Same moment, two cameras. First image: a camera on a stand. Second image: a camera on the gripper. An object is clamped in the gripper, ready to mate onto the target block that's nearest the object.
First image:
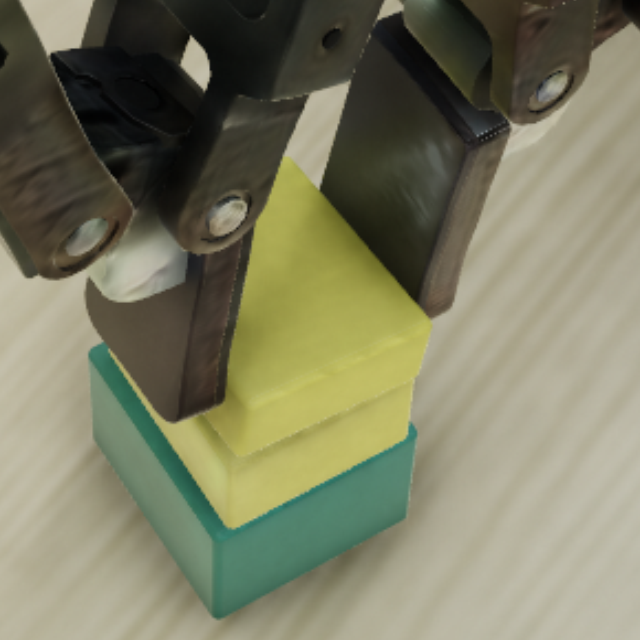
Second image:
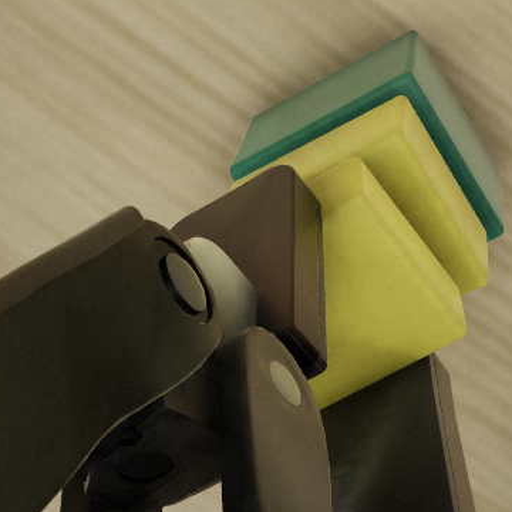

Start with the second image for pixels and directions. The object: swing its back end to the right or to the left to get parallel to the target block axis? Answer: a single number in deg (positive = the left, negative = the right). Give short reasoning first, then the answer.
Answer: Leading end at (315, 275)
10 mm back along its center line: (316, 319)
If it were straight, that would be at (307, 311)
The difference has a component of 11.0 px to the right
At about 7.34 px/mm, that's 11.0 / 7.34 = 1.5 mm
Its back end leans asin(1.5 / 10) = 9° that way, so its leading end points to the left
Final answer: 9
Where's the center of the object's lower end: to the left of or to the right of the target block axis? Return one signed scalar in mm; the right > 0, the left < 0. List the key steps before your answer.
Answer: Leading end at (315, 275), target block at (350, 256)
Gap along the axis ≈ 6.8 mm
Pushed straight on, it lands at (320, 253)
Its miss has a component of 30.4 px to the left
Scale that way ≈ 6.71 px/mm
Offset = 30.4 / 6.71 = 4.5 mm
Final answer: -4.5
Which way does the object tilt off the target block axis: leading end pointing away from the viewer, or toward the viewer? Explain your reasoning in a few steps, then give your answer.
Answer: If it were straight, the object would be seen about 30° from end-on
It's seen about 36° from end-on
Its back end leans 36 - 30 = 6° away from the viewer, so its leading end points toward the viewer
Final answer: Toward
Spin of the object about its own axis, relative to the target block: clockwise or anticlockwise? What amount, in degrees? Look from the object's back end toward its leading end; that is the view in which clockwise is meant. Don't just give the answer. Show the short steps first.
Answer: Across its leading end, its midline runs from (225, 325) to (411, 222)
Matched to the target block, that would run from (222, 322) to (413, 225)
So it's rolled about 2° anticlockwise
Final answer: 2° anticlockwise
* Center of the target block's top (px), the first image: (259, 328)
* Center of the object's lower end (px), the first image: (257, 330)
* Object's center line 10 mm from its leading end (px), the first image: (269, 278)
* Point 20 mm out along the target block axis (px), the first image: (261, 242)
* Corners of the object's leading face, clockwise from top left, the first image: (96, 282), (276, 206), (421, 378), (237, 463)
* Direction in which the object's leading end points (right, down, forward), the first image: [-0.11, 0.65, 0.75]
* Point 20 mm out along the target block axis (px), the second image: (338, 327)
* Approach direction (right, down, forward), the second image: [0.12, -0.44, 0.89]
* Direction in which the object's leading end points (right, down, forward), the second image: [-0.01, -0.55, 0.83]
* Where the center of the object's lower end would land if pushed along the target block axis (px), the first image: (256, 358)
